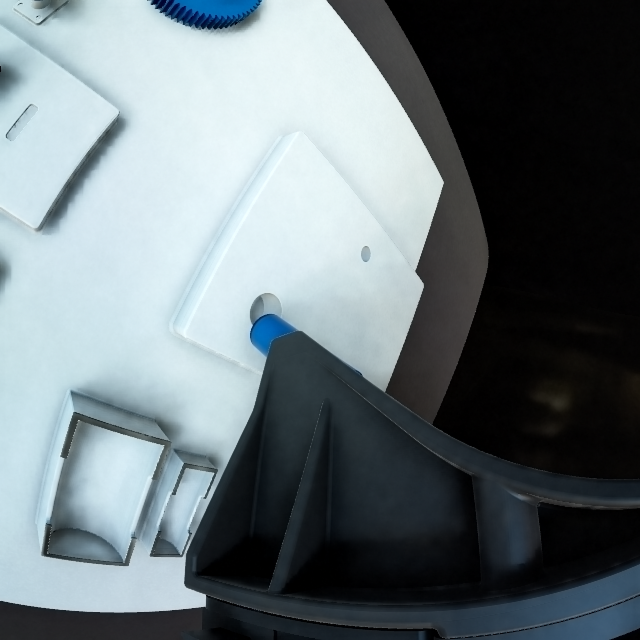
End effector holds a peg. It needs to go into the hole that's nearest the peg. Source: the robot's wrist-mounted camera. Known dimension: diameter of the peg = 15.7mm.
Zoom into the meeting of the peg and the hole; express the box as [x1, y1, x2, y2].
[200, 270, 320, 390]
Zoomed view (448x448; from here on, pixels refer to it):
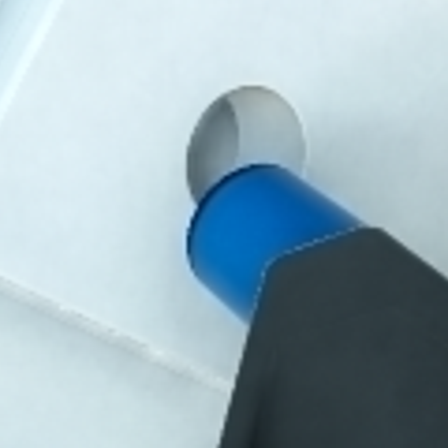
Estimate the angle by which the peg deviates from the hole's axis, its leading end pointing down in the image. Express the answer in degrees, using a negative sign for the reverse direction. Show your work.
Leading end at (249, 230)
10 mm back along its center line: (295, 267)
If it were straight, that would be at (307, 248)
The difference has a component of 21.8 px down in the image
At about 9.78 px/mm, that's 21.8 / 9.78 = 2.2 mm
Its rear end leans asin(2.2 / 10) = 13° that way, so its leading end points up in the image
Final answer: -13
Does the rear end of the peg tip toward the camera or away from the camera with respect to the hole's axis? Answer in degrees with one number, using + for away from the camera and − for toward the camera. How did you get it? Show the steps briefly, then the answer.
Leading end at (249, 230)
10 mm back along its center line: (295, 267)
If it were straight, that would be at (307, 248)
The difference has a component of 4.3 px toward the camera
At about 7.44 px/mm, that's 4.3 / 7.44 = 0.6 mm
Its rear end leans asin(0.6 / 10) = 3° that way, so its leading end points away from the camera
Final answer: -3
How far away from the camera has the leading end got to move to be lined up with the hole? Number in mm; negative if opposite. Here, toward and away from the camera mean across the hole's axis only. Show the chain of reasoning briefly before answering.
Leading end at (249, 230), hole at (248, 159)
Gap along the axis ≈ 7.6 mm
Pushed straight in, it lands at (210, 218)
Its miss has a component of 21.4 px toward the camera
Scale that way ≈ 7.04 px/mm
Offset = 21.4 / 7.04 = 3.0 mm
Final answer: 3.0
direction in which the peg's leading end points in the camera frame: [-0.59, -0.35, 0.72]
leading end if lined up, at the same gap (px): (288, 169)
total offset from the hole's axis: 8.2 mm
